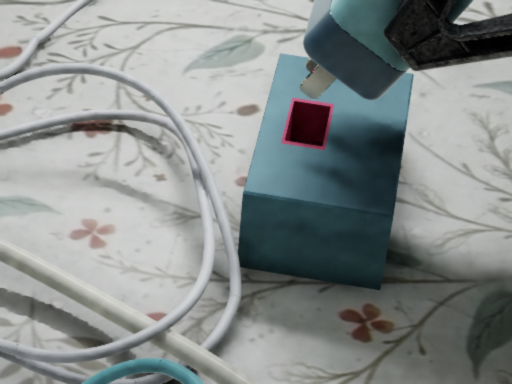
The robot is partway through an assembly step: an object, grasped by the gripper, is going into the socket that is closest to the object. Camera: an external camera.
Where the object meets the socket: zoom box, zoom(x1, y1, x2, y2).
zoom(240, 0, 480, 240)
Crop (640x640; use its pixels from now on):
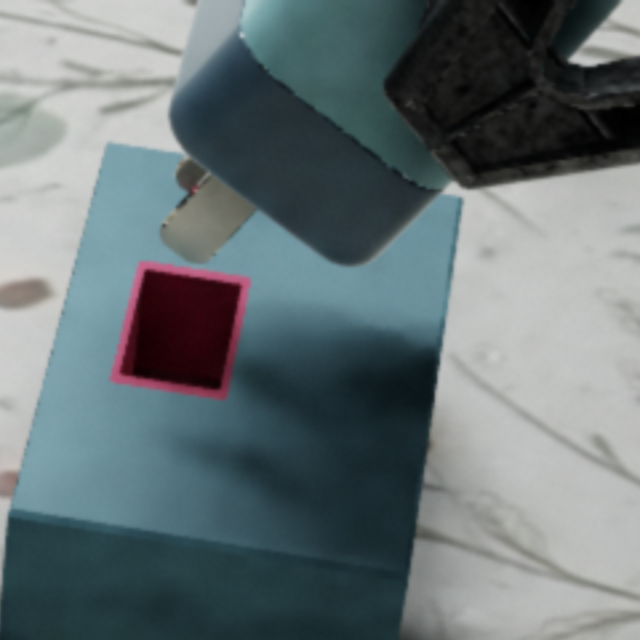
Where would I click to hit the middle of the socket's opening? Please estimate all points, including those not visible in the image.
(181, 328)
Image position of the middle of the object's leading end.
(183, 221)
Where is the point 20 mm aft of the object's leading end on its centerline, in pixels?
(301, 96)
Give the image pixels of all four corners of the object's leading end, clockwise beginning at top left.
(169, 173), (214, 206), (198, 271), (152, 237)
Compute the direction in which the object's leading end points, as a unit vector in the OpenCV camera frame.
[-0.59, 0.61, 0.52]
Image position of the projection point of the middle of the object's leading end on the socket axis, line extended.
(193, 224)
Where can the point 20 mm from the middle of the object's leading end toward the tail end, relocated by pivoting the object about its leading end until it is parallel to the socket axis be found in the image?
(201, 67)
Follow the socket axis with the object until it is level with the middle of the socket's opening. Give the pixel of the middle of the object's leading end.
(171, 325)
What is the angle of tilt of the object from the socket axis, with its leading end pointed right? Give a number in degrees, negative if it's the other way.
-32.0
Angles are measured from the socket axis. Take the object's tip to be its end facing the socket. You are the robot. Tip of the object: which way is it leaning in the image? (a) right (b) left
b
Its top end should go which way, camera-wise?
Toward the camera.
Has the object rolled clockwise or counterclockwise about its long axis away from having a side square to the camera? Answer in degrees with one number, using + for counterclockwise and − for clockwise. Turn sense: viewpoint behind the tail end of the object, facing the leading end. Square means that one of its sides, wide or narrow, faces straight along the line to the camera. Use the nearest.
13.9
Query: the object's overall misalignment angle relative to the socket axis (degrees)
32.3
